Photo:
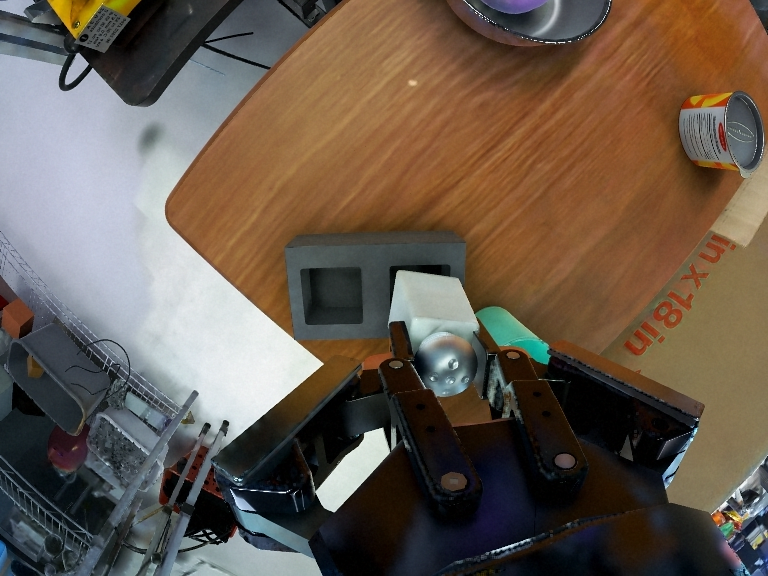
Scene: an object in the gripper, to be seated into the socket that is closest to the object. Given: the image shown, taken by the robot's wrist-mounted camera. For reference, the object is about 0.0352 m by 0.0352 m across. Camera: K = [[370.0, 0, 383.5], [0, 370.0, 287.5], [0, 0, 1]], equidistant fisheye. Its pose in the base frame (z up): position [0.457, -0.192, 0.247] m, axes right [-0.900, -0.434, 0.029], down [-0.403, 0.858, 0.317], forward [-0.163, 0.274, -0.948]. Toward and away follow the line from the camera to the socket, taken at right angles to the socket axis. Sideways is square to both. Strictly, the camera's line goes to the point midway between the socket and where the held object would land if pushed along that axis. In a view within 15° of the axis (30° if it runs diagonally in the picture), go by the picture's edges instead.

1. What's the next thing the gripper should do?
Twist the object 10 deg counterclockwise, as seen from its tail end. Then guide it straight in.

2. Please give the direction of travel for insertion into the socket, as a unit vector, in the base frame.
[0.00, 0.00, -1.00]

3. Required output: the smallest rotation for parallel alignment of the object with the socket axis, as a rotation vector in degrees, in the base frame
[0, 0, 0]

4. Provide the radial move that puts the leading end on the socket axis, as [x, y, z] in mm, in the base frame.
[-0.3, 0.0, 0.0]

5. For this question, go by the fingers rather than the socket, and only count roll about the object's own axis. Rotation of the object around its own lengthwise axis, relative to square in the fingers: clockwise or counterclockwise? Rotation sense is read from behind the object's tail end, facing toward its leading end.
clockwise
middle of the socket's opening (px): (420, 294)
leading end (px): (423, 303)
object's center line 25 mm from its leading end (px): (429, 321)
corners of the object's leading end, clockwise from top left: (396, 268), (459, 277), (446, 334), (387, 327)
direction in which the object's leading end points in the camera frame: [-0.03, -0.32, 0.95]
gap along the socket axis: 16 mm
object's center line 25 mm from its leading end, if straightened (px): (429, 321)
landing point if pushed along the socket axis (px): (419, 294)
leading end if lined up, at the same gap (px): (423, 303)
